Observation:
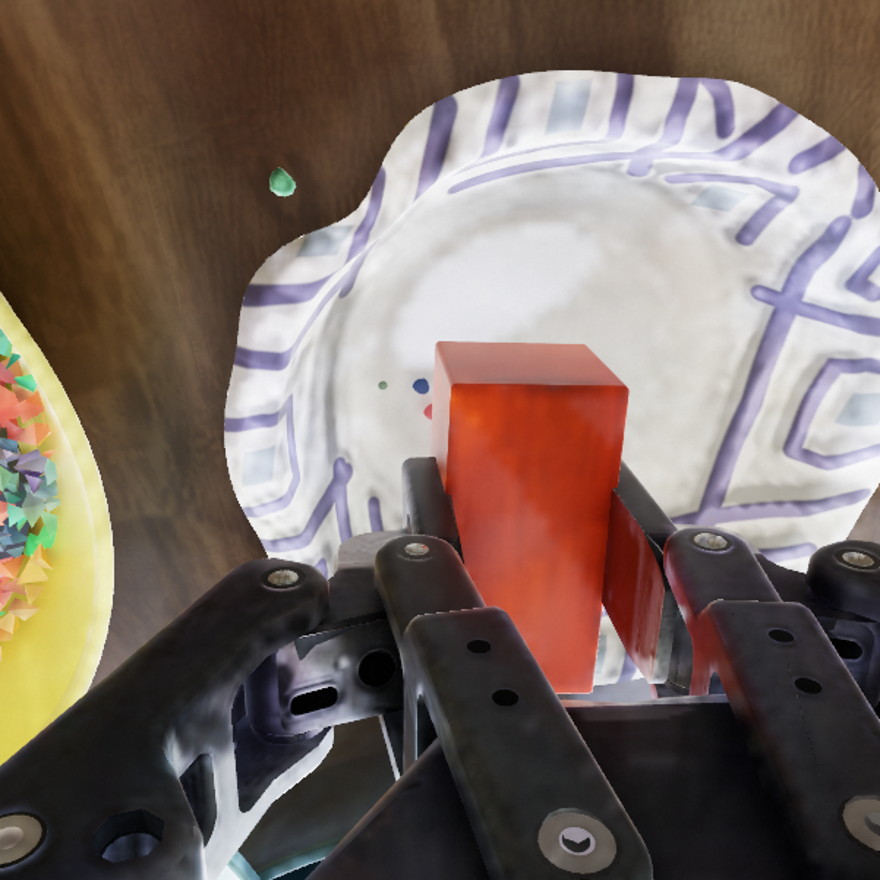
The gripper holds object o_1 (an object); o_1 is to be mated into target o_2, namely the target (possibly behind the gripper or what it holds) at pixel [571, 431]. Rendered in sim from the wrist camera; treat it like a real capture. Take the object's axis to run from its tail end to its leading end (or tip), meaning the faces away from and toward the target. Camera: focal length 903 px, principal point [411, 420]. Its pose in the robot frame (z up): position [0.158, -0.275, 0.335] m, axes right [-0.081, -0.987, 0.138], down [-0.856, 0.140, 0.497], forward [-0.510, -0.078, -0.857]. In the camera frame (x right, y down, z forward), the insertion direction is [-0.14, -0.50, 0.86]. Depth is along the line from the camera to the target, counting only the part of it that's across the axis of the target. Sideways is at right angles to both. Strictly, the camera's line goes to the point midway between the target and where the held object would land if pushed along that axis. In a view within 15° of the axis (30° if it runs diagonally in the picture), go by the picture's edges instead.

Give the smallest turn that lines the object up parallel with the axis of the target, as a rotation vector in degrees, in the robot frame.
[3, -11, 0]
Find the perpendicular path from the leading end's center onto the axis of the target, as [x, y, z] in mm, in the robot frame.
[0.1, -19.2, 0.0]
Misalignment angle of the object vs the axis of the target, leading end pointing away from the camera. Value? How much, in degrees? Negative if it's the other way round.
+11
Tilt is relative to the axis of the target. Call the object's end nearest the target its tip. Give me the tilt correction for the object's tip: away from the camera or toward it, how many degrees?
Toward the camera, 11°
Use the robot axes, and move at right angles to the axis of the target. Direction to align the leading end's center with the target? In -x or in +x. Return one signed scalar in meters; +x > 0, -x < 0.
+0.0001
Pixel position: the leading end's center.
[500, 484]
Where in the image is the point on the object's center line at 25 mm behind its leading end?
[524, 542]
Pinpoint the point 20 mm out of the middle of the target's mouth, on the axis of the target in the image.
[601, 483]
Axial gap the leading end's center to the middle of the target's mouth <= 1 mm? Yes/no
No
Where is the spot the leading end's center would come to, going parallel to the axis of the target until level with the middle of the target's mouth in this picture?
[484, 444]
